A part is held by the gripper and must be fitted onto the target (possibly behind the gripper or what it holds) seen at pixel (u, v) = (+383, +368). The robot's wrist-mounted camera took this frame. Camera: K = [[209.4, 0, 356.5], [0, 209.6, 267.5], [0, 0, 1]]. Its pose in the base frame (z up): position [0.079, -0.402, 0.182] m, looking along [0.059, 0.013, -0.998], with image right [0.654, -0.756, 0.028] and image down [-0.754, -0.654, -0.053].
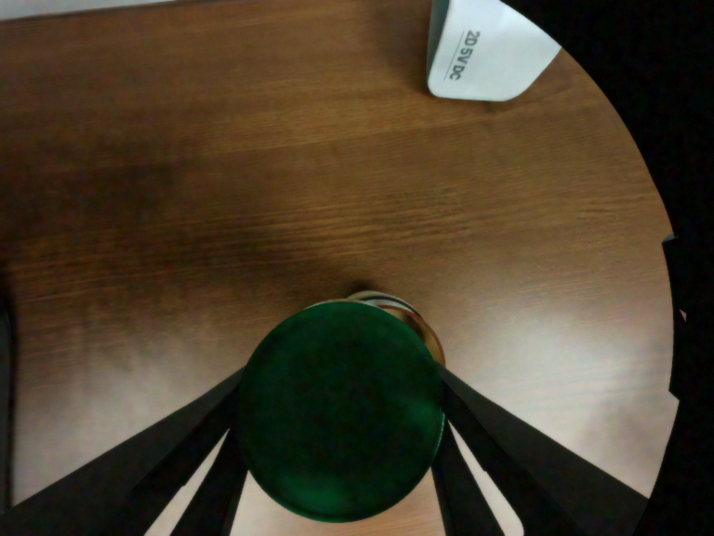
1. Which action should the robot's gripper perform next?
Shift the part 18 mm right and 3 mm to the far side. Then push it straight on.
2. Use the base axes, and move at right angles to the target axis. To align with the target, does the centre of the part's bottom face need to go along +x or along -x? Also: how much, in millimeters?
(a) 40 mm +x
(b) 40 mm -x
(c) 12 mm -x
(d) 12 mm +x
d
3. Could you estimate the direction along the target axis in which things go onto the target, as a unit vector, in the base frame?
[0.00, 0.00, -1.00]
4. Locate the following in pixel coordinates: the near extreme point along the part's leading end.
(332, 299)
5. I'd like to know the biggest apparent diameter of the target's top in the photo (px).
131
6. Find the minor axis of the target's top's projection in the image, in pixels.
125
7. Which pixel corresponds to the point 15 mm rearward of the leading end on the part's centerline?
(342, 399)
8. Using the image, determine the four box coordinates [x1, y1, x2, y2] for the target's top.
[320, 304, 446, 434]
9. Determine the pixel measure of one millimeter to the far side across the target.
2.2
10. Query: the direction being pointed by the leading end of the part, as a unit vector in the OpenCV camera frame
[-0.04, 0.08, 1.00]
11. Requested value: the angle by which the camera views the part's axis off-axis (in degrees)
24
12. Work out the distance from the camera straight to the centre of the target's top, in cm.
10.9 cm
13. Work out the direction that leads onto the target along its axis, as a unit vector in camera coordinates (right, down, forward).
[-0.03, 0.05, 1.00]
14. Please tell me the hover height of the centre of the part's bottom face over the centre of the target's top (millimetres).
11
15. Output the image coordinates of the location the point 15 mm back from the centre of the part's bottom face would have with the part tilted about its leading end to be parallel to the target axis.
(342, 401)
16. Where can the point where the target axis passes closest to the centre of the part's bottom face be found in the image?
(387, 380)
